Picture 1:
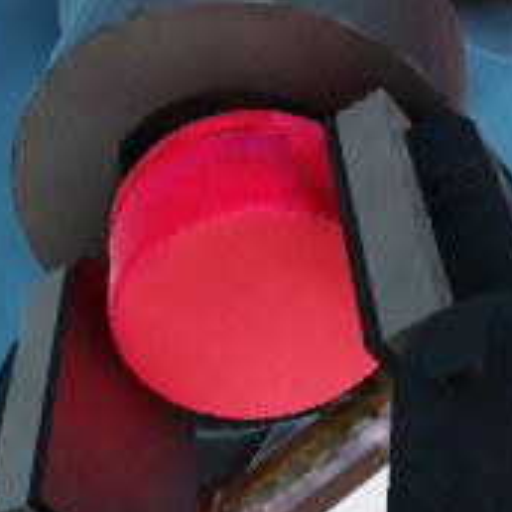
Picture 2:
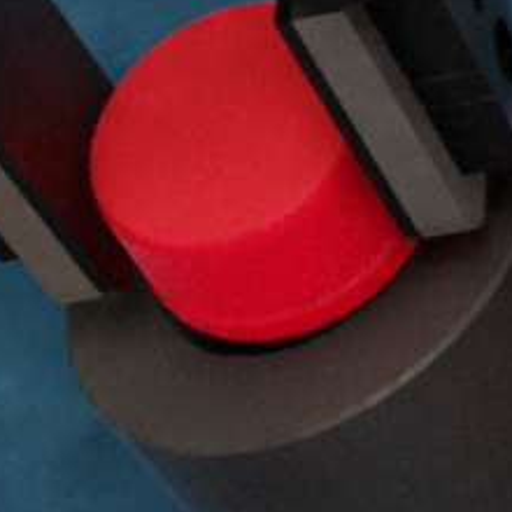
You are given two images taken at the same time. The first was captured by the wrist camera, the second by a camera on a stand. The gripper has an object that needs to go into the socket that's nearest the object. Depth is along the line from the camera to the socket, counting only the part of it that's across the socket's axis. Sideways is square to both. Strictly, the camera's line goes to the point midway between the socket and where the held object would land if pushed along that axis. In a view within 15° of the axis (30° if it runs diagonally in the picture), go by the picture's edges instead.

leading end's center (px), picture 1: (252, 227)
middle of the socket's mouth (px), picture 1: (241, 210)
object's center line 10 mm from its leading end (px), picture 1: (257, 283)
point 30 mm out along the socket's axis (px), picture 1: (207, 391)
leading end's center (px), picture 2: (289, 212)
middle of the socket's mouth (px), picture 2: (294, 228)
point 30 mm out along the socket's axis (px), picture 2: (148, 40)
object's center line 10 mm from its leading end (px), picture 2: (252, 155)
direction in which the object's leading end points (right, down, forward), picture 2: [0.42, 0.54, 0.73]
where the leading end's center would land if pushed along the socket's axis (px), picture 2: (304, 231)
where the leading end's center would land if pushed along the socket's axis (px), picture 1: (255, 210)
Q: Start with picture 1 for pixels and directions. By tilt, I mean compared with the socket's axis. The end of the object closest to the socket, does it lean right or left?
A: It leans left.
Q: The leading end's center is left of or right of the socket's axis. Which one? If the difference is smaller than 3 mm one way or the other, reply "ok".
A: ok
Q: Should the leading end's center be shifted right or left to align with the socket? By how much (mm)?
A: 1.5 mm left
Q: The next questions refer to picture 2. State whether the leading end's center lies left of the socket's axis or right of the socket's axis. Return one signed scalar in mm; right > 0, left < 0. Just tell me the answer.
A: 0.7
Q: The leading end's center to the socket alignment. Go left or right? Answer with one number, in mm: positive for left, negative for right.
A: 0.7
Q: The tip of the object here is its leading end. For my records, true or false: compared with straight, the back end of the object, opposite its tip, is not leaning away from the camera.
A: True
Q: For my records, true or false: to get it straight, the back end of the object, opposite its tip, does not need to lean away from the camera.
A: False
